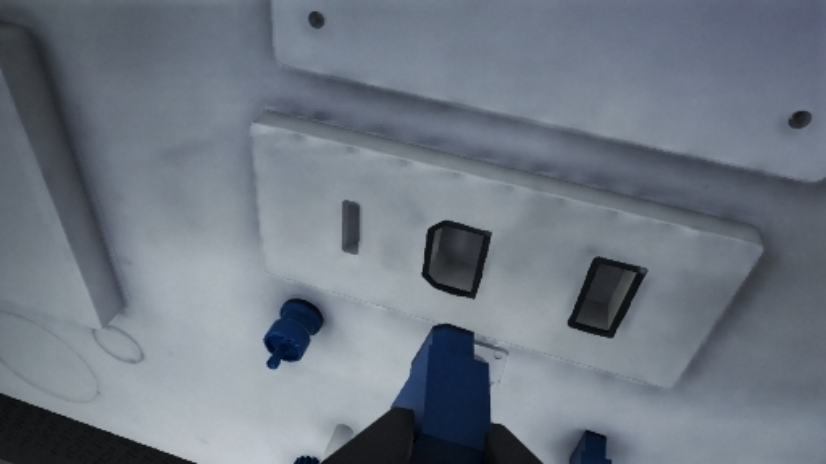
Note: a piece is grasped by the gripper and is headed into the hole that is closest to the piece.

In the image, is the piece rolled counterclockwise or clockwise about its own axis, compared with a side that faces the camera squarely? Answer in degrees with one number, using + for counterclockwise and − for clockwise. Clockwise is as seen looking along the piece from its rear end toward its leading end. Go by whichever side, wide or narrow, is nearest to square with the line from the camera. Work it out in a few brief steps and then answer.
Across its leading end, its midline runs from (421, 345) to (457, 356)
Square to the camera, that would run from (420, 349) to (458, 352)
So it's rolled about 20° clockwise
Answer: -20
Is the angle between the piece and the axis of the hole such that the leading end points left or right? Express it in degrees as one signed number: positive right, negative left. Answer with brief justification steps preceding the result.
Leading end at (439, 350)
20 mm back along its center line: (434, 438)
If it were straight, that would be at (412, 434)
The difference has a component of 22.4 px right
At about 5.66 px/mm, that's 22.4 / 5.66 = 4.0 mm
Its rear end leans asin(4.0 / 20) = 12° that way, so its leading end points left
Answer: -12
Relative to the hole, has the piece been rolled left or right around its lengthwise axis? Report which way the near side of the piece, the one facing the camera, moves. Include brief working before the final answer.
Across its leading end, its midline runs from (421, 345) to (457, 356)
Matched to the hole, that would run from (420, 348) to (458, 353)
So it's rolled about 15° right
Answer: right
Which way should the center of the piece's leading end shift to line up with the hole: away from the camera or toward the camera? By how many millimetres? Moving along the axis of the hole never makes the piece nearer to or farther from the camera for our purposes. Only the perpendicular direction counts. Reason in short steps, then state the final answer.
Leading end at (439, 350), hole at (453, 260)
Gap along the axis ≈ 29.1 mm
Pushed straight in, it lands at (468, 262)
Its miss has a component of 2.9 px toward the camera
Scale that way ≈ 3.03 px/mm
Offset = 2.9 / 3.03 = 1.0 mm
Answer: 1.0 mm away
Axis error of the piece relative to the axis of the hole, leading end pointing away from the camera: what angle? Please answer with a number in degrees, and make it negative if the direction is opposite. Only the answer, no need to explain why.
+2
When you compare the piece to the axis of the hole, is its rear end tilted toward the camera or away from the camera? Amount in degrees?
2° toward
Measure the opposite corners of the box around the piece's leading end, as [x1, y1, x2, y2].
[412, 323, 471, 378]
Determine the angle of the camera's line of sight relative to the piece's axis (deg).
50
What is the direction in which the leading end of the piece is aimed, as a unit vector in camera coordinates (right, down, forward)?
[0.08, -0.61, 0.79]
